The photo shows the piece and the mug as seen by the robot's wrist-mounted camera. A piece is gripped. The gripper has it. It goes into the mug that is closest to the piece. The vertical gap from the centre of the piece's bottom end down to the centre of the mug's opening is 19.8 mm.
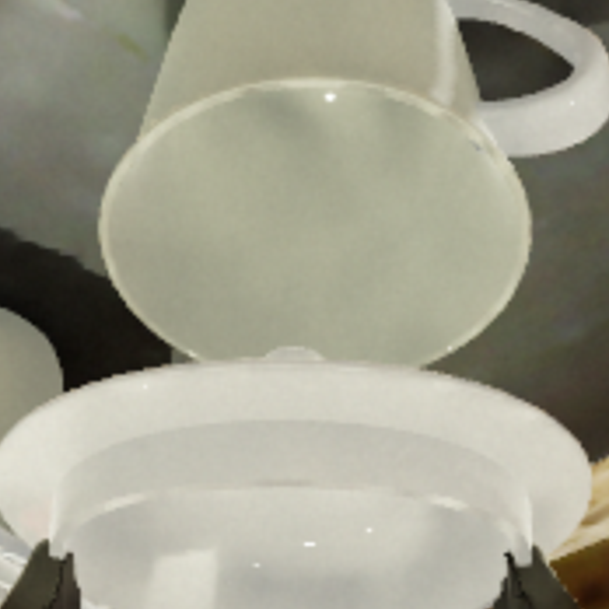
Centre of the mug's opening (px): [314, 261]
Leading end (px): [293, 357]
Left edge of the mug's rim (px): [109, 252]
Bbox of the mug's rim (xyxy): [109, 90, 521, 381]
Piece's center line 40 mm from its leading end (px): [290, 549]
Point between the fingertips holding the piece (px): [290, 568]
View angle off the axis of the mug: 46°
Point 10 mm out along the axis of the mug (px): [314, 298]
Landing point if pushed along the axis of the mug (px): [296, 281]
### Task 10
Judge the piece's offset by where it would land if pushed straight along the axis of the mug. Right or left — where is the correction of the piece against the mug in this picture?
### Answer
Right
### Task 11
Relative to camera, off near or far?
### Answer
Far
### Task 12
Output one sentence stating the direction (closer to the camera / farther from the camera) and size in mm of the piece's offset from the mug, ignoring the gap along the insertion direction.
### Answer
The piece is 6 mm farther from the camera.
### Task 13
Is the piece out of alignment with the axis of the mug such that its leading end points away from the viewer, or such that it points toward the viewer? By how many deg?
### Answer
Toward, 1°
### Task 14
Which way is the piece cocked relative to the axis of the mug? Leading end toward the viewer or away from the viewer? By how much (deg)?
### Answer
Toward, 1°
